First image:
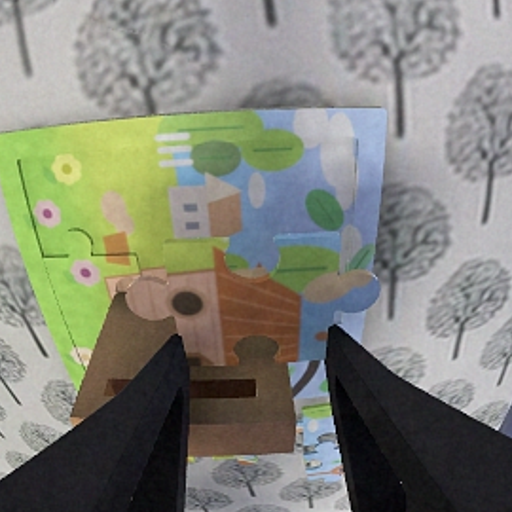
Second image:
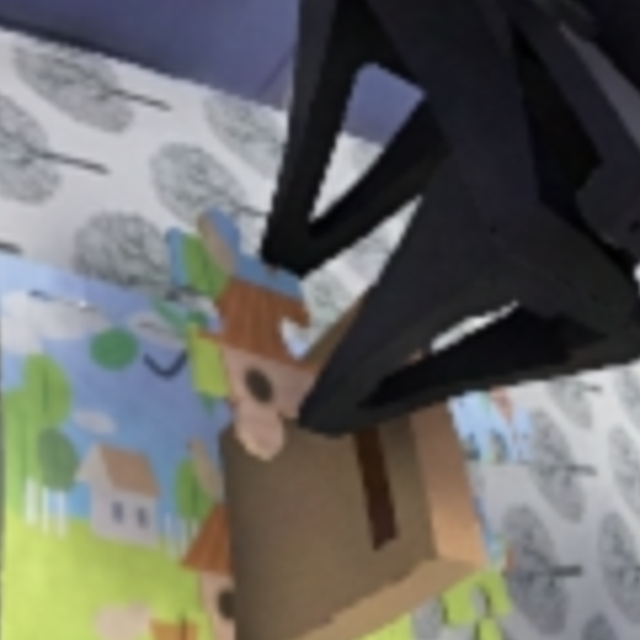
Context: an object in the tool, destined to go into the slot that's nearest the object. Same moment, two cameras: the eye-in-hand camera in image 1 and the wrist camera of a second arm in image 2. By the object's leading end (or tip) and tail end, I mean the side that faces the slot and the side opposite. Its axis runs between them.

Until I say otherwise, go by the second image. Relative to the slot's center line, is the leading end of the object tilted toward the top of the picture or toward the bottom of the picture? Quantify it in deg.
down, 0.6°
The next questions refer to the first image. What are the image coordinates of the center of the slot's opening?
(178, 389)
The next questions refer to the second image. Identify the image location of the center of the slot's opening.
(367, 444)
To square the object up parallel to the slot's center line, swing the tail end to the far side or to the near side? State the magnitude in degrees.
far side, 0.4°
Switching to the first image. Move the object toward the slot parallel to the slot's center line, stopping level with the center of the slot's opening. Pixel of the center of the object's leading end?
(257, 384)
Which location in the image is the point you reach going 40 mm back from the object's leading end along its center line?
(254, 245)
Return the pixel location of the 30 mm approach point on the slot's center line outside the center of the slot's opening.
(163, 317)
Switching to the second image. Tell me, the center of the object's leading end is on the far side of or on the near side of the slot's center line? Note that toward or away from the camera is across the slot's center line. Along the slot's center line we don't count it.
far side
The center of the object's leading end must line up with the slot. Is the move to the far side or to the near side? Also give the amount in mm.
near side, 17.6 mm
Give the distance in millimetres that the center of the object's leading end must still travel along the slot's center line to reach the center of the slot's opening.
10.4 mm
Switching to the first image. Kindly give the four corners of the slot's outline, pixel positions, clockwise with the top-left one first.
(108, 378), (255, 378), (256, 397), (103, 395)
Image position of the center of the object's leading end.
(256, 362)
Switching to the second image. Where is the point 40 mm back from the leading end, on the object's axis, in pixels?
(189, 303)
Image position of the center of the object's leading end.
(314, 347)
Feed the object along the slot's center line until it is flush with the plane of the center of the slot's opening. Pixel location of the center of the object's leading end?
(343, 357)
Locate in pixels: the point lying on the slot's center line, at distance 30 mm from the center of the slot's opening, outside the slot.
(278, 418)
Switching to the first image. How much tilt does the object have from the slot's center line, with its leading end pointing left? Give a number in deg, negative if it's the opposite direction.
0.1
